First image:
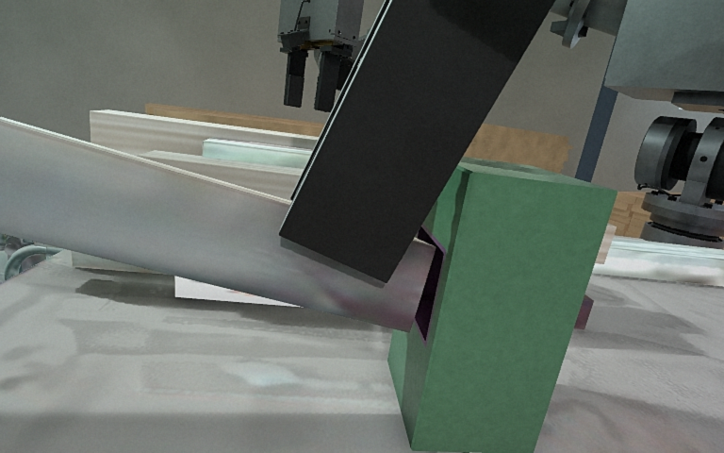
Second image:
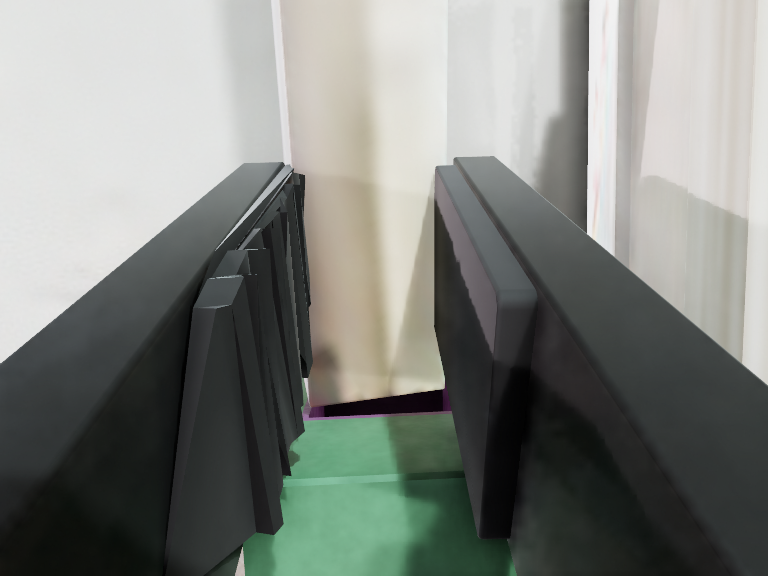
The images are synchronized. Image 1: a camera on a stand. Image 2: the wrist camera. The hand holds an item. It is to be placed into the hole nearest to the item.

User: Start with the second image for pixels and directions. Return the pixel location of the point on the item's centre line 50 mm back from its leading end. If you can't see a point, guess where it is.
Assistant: [354, 95]

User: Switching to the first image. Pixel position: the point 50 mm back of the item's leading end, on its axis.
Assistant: [240, 234]

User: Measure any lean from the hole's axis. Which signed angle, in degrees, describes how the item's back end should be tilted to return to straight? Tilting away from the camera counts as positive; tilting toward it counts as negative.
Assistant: +4°

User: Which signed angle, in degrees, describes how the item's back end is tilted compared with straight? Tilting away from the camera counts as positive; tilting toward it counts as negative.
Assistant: -4°

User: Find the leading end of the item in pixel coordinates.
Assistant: [410, 280]

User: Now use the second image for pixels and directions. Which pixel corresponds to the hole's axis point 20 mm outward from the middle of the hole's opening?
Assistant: [379, 289]

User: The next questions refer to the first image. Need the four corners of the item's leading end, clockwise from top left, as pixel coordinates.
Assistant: [411, 235], [436, 247], [410, 333], [390, 306]

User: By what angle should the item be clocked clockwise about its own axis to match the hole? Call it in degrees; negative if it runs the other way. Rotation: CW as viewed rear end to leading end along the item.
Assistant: +12

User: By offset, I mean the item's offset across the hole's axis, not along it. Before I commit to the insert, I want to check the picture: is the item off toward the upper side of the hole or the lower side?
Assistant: It's off toward the lower side in the picture.

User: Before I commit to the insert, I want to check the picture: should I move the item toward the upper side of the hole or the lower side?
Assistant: Move it toward the upper side in the picture.

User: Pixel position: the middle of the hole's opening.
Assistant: [422, 278]

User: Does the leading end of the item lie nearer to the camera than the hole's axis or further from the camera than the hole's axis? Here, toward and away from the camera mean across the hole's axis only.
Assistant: nearer

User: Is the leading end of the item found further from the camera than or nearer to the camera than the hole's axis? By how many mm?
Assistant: nearer, 3.4 mm

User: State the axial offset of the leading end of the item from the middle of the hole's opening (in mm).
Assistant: 4.5 mm

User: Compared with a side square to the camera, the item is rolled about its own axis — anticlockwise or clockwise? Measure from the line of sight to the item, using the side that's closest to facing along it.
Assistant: clockwise

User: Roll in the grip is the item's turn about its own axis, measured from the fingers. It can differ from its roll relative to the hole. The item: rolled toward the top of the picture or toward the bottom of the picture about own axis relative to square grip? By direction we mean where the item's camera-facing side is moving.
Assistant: up

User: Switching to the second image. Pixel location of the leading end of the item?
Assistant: [365, 369]

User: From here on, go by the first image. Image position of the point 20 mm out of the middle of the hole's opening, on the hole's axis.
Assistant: [357, 272]

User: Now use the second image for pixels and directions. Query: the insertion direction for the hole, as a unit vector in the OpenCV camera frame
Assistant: [0.04, 0.99, 0.11]

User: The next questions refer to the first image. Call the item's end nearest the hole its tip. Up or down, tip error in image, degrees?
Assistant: Down 9°

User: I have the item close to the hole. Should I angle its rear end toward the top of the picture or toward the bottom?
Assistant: Bottom

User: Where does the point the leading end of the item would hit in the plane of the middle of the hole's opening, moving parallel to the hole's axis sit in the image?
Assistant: [425, 281]

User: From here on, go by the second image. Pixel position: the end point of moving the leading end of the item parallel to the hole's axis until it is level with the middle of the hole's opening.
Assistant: [366, 392]

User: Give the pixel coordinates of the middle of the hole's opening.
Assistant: [383, 390]

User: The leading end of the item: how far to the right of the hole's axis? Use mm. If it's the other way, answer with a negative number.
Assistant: -3.4

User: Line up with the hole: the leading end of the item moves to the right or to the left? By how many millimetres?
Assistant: right, 3.4 mm

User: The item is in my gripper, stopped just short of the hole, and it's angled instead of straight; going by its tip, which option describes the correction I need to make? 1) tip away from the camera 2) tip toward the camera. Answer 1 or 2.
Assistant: 2
